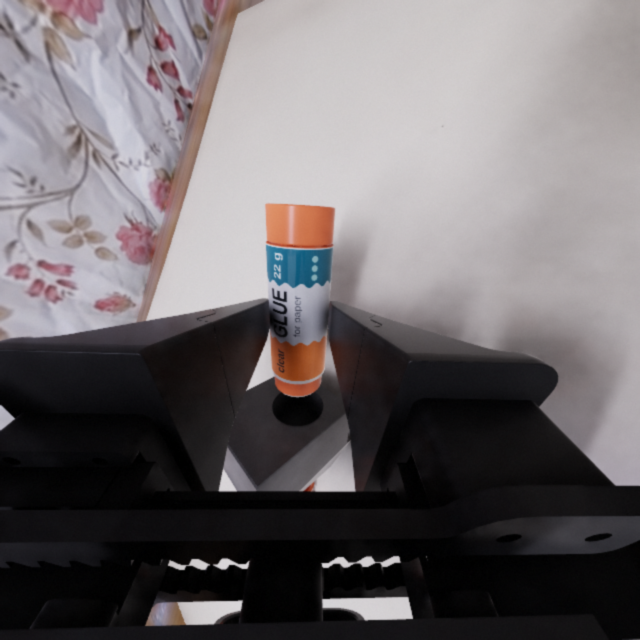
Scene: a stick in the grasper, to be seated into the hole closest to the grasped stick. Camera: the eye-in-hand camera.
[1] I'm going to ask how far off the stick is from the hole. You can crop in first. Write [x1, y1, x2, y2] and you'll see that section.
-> [130, 150, 440, 460]
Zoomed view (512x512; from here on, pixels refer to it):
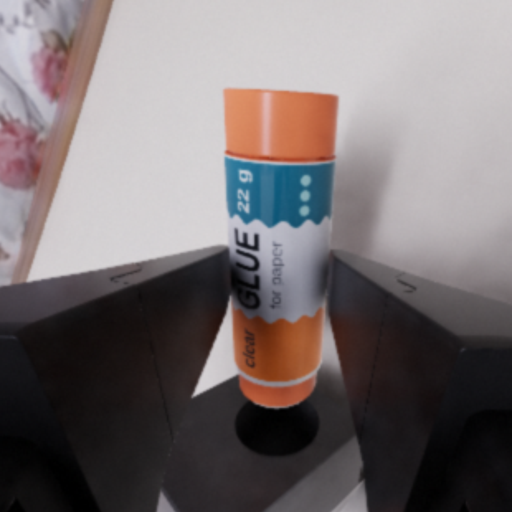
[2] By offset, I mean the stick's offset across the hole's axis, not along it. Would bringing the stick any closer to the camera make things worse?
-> No
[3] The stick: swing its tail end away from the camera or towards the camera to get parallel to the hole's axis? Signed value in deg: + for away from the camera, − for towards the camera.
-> 0
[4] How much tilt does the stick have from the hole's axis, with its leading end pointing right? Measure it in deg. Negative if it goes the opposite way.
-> 0
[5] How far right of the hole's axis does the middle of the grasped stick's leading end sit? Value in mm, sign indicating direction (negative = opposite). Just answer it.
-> -0.2
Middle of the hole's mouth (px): (277, 420)
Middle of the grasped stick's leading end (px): (277, 384)
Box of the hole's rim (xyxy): [235, 392, 319, 456]
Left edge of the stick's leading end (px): (242, 385)
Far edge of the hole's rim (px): (278, 391)
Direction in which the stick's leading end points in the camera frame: [-0.05, 0.90, 0.43]
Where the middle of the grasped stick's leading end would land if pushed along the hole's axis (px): (277, 416)
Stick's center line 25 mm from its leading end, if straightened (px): (279, 321)
